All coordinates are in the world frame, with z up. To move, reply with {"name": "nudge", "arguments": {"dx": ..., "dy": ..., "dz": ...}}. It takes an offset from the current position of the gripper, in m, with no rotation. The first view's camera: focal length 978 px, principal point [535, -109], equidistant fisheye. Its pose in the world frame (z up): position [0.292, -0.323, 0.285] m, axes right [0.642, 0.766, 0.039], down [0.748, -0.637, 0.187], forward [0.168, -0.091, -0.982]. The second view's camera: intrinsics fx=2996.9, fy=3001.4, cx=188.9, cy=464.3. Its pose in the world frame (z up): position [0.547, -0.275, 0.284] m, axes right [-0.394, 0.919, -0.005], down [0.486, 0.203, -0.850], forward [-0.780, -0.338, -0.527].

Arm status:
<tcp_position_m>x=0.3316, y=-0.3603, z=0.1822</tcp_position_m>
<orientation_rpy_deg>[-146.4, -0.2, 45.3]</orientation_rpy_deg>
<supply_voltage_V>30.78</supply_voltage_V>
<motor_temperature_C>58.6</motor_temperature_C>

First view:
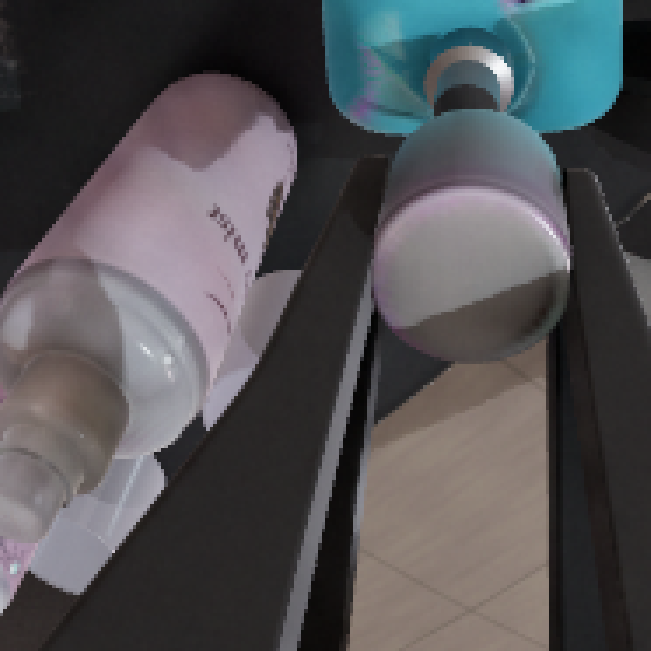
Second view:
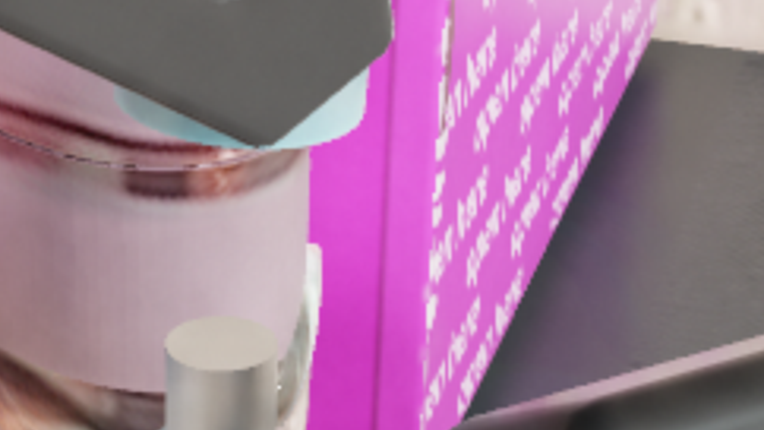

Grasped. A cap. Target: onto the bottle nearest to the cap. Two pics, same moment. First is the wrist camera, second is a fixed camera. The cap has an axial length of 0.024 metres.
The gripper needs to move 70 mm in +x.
{"name": "nudge", "arguments": {"dx": 0.0700, "dy": 0.0000, "dz": 0.0000}}

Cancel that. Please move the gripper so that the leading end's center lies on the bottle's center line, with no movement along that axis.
{"name": "nudge", "arguments": {"dx": -0.0005, "dy": -0.0017, "dz": 0.0000}}
